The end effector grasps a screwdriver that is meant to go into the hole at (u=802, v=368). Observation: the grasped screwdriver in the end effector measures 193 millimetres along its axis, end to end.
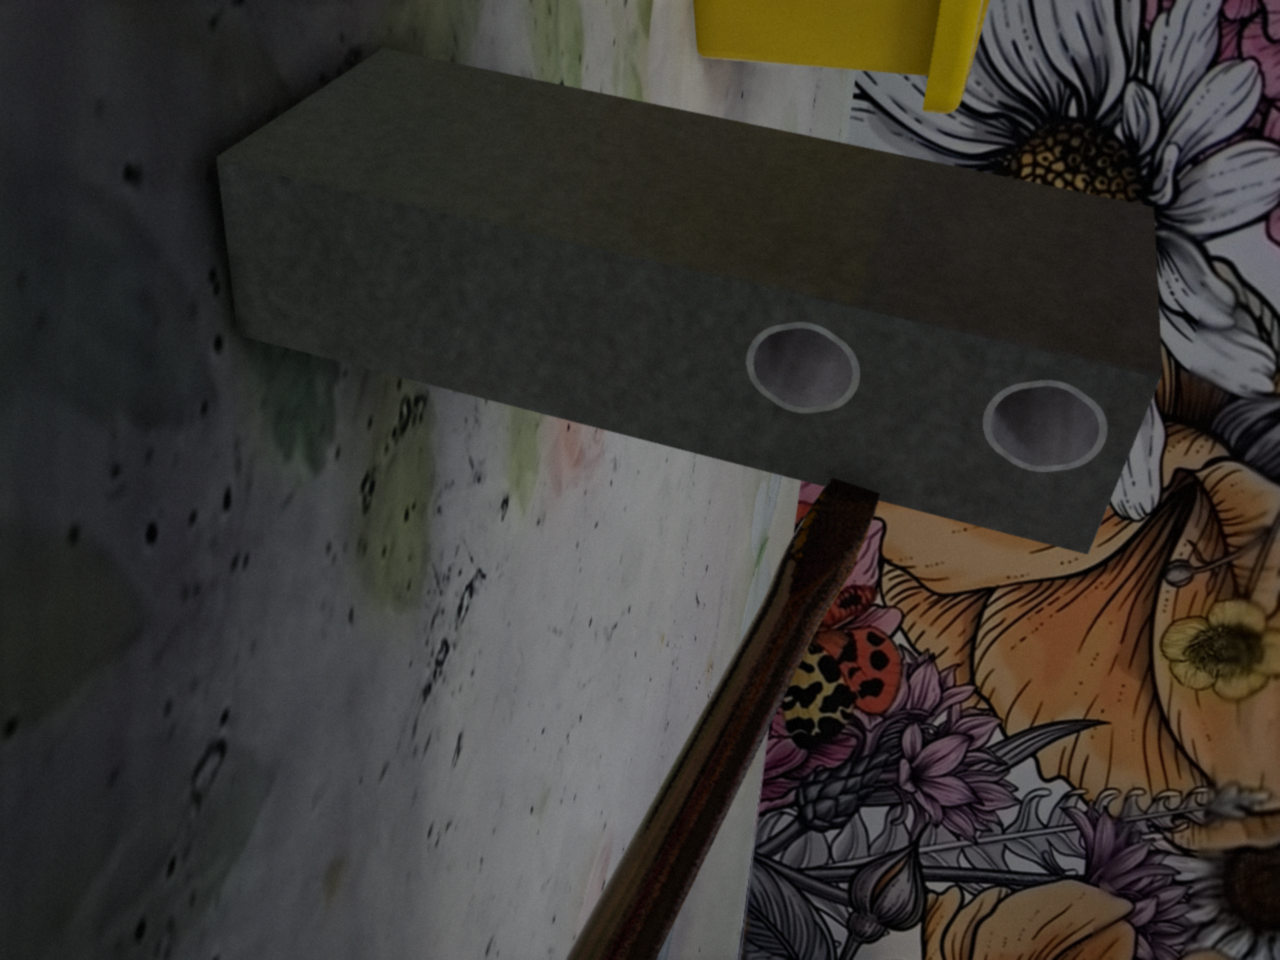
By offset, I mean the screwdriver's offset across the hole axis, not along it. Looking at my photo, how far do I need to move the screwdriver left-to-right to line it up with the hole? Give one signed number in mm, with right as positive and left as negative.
-9 mm
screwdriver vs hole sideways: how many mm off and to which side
9 mm, right
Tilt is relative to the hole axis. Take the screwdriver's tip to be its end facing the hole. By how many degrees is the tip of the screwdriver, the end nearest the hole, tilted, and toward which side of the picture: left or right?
7° to the right
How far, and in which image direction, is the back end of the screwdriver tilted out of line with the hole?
7° to the left
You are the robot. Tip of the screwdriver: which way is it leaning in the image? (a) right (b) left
a
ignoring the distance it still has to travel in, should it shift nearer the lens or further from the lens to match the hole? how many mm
nearer the lens, 1 mm
